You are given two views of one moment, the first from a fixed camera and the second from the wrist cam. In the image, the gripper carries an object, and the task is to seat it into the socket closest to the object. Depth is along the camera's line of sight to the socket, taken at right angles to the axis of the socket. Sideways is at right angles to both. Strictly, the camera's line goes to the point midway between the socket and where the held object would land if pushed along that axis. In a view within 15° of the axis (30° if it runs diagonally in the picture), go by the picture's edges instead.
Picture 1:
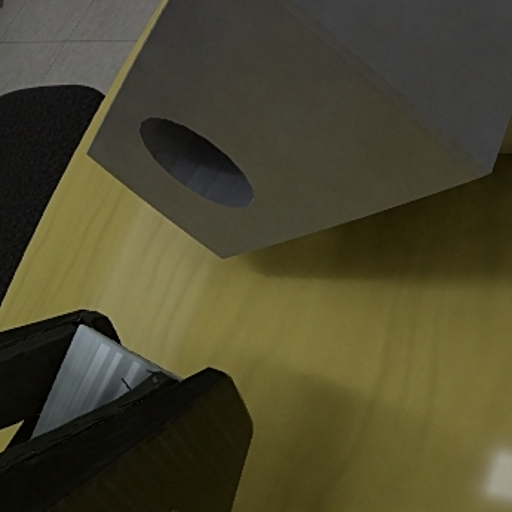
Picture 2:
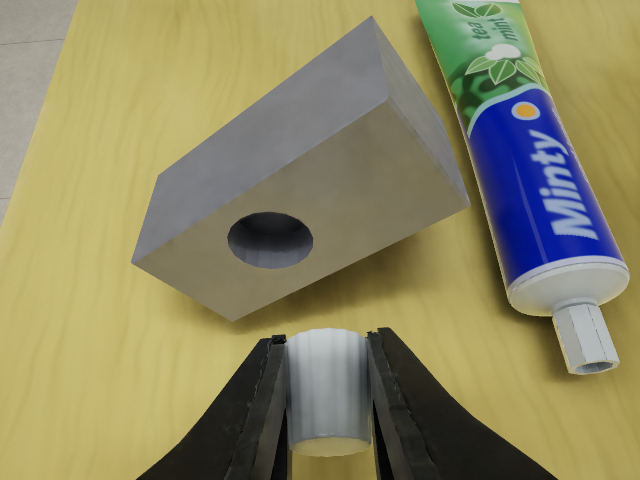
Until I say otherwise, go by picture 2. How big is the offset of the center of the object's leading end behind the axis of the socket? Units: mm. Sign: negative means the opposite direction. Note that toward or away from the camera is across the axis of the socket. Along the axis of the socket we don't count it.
-2
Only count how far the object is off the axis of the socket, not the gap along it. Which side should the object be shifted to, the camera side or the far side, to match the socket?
The far side, 2 mm.
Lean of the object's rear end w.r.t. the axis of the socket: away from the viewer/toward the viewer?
Away
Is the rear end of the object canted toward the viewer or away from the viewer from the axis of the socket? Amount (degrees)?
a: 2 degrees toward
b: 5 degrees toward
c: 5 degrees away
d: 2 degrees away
c
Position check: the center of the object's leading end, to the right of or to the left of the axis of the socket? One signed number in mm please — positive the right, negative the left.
+12
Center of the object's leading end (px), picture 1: (144, 358)
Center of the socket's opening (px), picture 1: (194, 165)
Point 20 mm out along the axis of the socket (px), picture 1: (121, 272)
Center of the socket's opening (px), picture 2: (270, 242)
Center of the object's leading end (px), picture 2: (325, 345)
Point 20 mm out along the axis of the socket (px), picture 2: (266, 311)
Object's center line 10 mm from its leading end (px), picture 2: (327, 395)
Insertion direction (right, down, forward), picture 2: [-0.02, -0.74, 0.67]
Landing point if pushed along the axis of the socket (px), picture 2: (322, 238)
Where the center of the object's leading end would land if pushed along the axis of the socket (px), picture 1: (256, 177)
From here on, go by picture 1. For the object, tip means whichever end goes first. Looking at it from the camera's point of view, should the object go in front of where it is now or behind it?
behind
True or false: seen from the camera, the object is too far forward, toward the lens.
True
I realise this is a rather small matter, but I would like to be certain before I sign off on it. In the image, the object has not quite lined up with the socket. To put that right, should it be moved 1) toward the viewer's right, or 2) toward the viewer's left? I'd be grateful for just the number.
2
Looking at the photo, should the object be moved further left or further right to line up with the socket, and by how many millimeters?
Further left, 8 mm
